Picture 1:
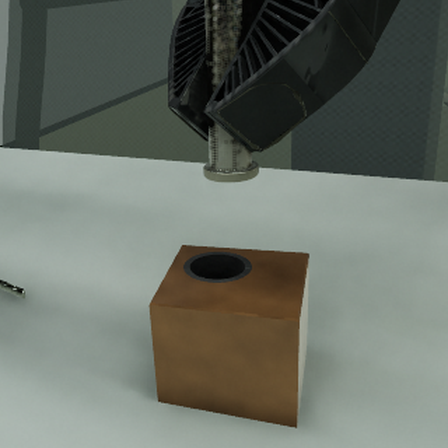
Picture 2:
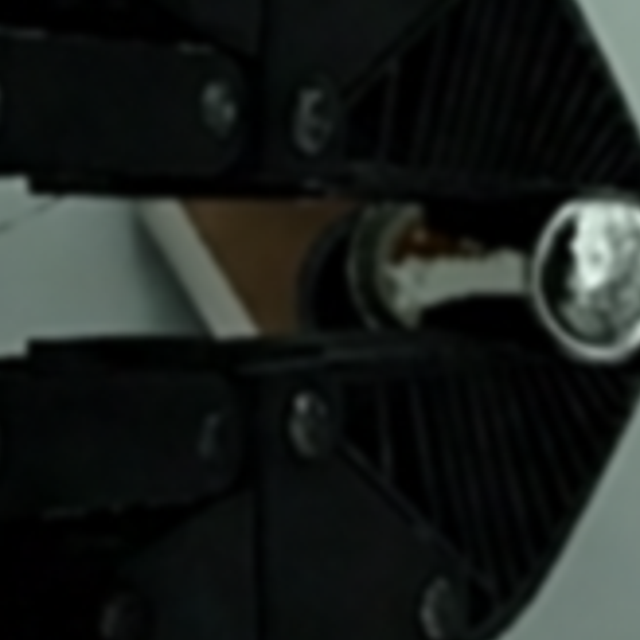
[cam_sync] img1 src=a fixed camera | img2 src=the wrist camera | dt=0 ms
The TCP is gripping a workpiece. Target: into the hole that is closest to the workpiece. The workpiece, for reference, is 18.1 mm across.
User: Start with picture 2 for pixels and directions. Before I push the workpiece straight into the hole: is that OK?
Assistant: No. Move the workpiece 4.0 mm to the right and 4.0 mm toward the bottom of the picture. Then push it straight in.
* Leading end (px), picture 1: (230, 175)
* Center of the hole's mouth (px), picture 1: (217, 266)
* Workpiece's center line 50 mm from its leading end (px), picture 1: (228, 22)
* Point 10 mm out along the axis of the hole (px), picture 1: (216, 241)
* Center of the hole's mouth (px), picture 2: (388, 300)
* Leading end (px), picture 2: (428, 265)
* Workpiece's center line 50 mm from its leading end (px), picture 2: (558, 273)
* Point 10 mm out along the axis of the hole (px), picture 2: (407, 301)
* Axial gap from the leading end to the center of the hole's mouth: 35.1 mm
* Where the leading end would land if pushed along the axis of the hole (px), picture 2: (357, 267)
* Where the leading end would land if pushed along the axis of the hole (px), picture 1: (233, 266)
